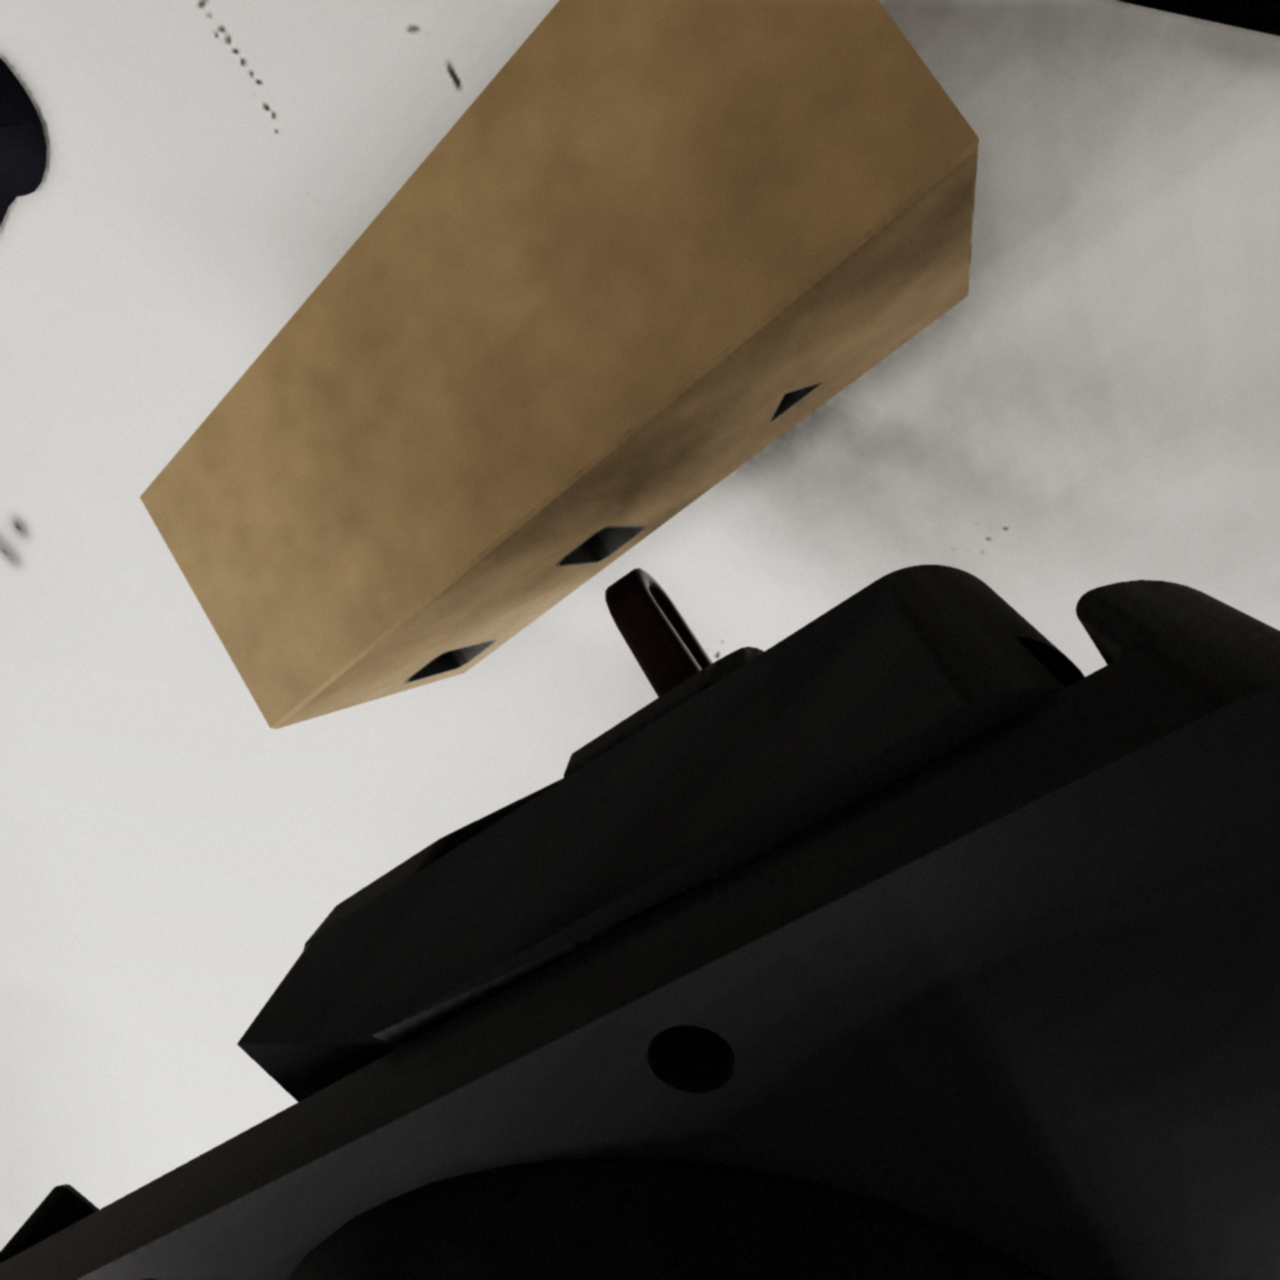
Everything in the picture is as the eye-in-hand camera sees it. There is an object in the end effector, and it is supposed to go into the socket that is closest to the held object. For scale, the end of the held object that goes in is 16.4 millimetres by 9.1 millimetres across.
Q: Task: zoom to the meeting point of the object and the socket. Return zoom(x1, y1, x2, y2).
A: zoom(480, 470, 700, 690)
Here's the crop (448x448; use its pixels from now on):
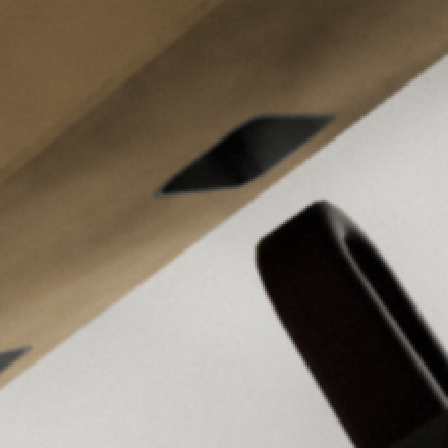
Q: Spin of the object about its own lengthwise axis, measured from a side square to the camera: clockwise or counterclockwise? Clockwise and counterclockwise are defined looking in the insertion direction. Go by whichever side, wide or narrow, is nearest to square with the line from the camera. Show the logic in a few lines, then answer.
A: Across its leading end, its midline runs from (256, 241) to (325, 193)
Square to the camera, that would run from (254, 240) to (327, 195)
So it's rolled about 14° counterclockwise
Answer: Counterclockwise
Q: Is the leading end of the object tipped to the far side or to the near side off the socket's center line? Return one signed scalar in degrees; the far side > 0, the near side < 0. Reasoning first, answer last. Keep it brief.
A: If it were straight, the object would be seen about 80° from end-on
It's seen about 79° from end-on
Its rear end leans 80 - 79 = 1° to the near side, so its leading end points to the far side
Answer: 1
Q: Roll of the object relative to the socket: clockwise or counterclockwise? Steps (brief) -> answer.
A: Across its leading end, its midline runs from (256, 241) to (325, 193)
Matched to the socket, that would run from (259, 241) to (323, 193)
So it's rolled about 8° clockwise
Answer: Clockwise
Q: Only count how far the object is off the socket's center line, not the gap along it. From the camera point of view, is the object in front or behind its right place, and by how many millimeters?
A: Behind, 2.0 mm
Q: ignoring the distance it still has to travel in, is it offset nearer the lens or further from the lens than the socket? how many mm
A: further from the lens, 2.0 mm
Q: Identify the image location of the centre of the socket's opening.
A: (248, 154)
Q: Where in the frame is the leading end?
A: (291, 217)
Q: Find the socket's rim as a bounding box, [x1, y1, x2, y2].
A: [153, 117, 336, 194]
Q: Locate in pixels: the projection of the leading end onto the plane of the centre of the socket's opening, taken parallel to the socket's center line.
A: (252, 157)
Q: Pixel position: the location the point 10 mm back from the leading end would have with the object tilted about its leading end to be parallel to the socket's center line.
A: (349, 311)
